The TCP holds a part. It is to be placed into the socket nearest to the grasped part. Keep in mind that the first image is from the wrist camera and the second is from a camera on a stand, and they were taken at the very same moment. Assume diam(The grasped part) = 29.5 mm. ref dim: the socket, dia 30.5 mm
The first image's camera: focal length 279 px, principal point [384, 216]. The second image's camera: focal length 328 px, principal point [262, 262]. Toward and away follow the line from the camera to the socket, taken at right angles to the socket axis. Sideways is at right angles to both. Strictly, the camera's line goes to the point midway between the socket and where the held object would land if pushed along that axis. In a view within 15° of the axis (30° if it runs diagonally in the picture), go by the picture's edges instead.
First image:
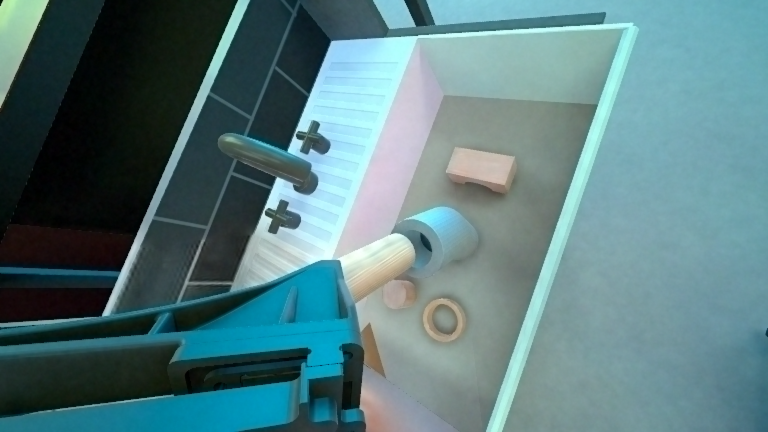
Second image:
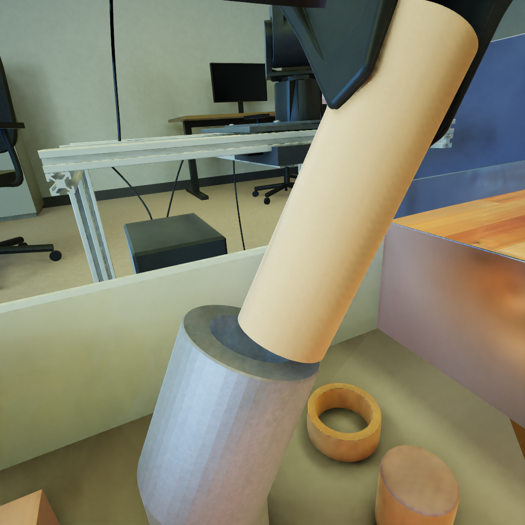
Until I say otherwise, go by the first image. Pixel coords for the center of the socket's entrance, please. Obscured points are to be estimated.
[414, 249]

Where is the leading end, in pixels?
[399, 251]

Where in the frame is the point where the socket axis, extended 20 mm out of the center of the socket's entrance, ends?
[400, 256]

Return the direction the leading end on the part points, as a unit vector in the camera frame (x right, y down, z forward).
[0.61, -0.22, 0.76]

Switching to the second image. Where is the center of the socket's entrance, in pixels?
[252, 336]

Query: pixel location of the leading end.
[281, 334]

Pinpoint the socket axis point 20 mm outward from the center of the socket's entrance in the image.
[272, 282]

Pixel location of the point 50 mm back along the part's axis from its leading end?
[349, 184]

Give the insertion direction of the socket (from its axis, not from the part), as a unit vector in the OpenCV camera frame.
[-0.32, 0.93, 0.20]

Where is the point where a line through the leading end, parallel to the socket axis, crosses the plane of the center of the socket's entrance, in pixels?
[274, 352]

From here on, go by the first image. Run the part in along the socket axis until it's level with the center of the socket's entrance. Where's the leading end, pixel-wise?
[403, 249]

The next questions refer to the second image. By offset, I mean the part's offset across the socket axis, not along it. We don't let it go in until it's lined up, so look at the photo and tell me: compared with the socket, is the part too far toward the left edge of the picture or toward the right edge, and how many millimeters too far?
Toward the right edge, 8.3 mm

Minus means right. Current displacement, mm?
-8.3 mm

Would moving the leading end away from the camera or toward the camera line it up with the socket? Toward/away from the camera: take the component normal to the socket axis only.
away

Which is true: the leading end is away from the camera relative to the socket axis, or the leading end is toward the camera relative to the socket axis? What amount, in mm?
toward, 5.3 mm

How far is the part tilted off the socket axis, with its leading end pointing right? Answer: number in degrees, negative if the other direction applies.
-4
